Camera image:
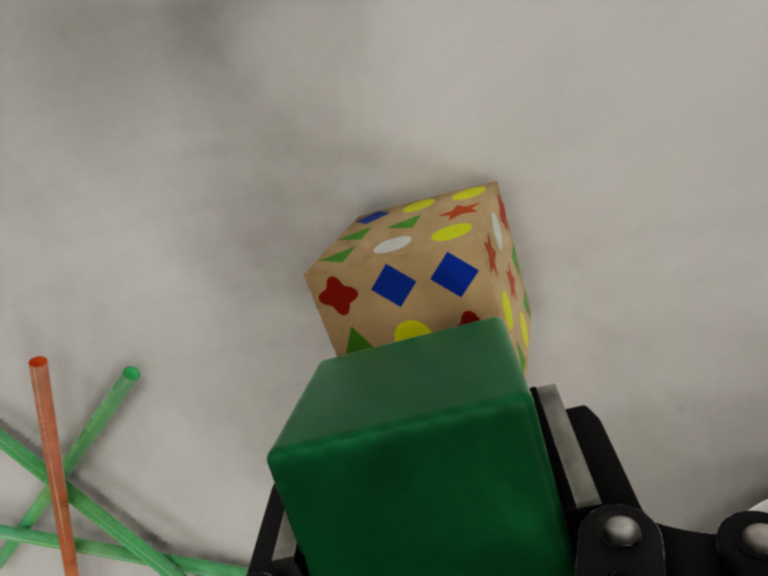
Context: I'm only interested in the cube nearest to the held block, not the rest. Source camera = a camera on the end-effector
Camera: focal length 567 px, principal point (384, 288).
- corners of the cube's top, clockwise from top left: (301, 275), (479, 236), (526, 403), (361, 420)
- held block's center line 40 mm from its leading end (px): (430, 514)

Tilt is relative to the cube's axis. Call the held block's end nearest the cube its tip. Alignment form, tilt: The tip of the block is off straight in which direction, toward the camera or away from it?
The tip is off straight by 15° away from the camera.
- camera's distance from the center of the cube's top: 16.7 cm

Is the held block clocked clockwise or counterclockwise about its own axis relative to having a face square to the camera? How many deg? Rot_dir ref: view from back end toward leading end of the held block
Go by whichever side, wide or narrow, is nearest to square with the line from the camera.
counterclockwise, 17°

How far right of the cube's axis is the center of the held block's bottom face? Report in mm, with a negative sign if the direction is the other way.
+12.7

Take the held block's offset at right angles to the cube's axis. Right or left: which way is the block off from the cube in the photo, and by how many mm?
Right, 12.7 mm
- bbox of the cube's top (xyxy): [301, 236, 526, 420]
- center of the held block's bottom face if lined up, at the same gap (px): (397, 378)
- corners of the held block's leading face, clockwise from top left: (317, 359), (500, 313), (545, 483), (371, 519)
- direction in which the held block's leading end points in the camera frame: [0.09, -0.23, 0.97]
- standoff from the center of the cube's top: 19.9 mm
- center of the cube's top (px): (413, 339)
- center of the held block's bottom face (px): (432, 422)

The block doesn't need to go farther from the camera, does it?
No, it doesn't.

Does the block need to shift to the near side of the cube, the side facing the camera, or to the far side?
near
